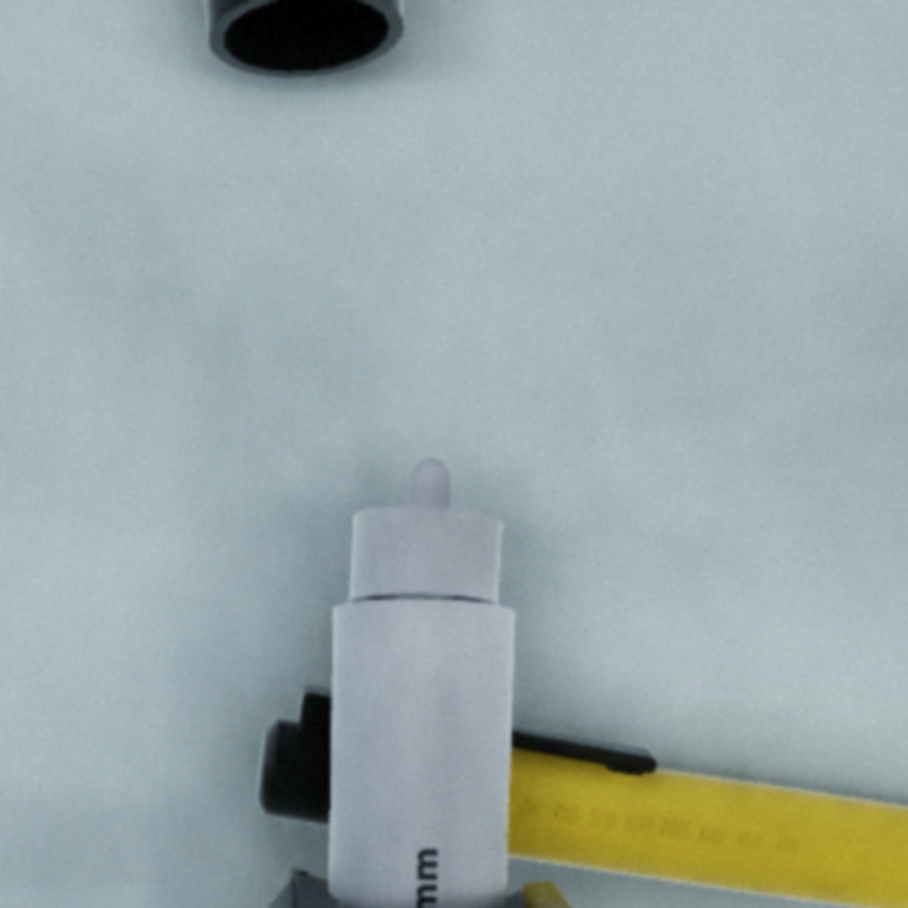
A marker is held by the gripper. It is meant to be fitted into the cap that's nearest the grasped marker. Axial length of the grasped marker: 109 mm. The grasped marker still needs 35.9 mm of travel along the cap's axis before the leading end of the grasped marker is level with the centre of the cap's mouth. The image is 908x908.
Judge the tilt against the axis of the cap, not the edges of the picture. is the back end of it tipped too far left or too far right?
left
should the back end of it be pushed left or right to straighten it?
right
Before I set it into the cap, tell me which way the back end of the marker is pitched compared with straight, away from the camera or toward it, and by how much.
Toward the camera by 2°
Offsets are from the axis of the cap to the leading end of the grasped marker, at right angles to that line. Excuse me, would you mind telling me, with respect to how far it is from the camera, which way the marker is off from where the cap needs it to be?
Too near the camera
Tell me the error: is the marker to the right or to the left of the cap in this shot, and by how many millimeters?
To the right, 7.5 millimeters
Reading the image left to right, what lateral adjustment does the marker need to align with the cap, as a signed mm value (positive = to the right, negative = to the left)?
-7.5 mm
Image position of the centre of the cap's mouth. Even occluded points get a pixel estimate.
(306, 35)
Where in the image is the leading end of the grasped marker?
(431, 457)
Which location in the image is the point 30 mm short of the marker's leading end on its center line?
(423, 807)
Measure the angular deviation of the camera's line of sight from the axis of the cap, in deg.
67°
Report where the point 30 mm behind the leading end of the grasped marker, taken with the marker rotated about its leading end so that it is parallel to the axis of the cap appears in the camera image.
(460, 805)
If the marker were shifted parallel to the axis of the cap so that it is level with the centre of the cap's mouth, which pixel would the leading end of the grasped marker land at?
(394, 21)
